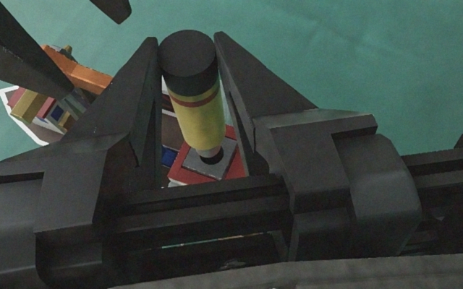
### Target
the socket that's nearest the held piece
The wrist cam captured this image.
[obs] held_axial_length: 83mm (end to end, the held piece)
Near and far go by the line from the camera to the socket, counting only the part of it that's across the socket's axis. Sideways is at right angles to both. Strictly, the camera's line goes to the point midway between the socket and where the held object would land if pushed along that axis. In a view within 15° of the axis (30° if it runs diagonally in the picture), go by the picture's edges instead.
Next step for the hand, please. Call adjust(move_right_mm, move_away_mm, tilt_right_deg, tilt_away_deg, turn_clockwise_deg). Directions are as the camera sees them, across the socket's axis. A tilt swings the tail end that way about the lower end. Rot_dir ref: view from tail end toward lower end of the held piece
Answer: adjust(0.4, 2.7, -5, 1, 0)
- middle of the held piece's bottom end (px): [208, 148]
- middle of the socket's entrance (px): [211, 153]
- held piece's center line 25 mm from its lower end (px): [203, 127]
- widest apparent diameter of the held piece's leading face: 23 px
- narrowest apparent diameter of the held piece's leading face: 20 px
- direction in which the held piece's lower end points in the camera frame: [0.05, 0.44, 0.90]
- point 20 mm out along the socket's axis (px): [205, 139]
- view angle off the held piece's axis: 26°
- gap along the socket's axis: 13.6 mm
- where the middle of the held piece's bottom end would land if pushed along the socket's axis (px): [212, 157]
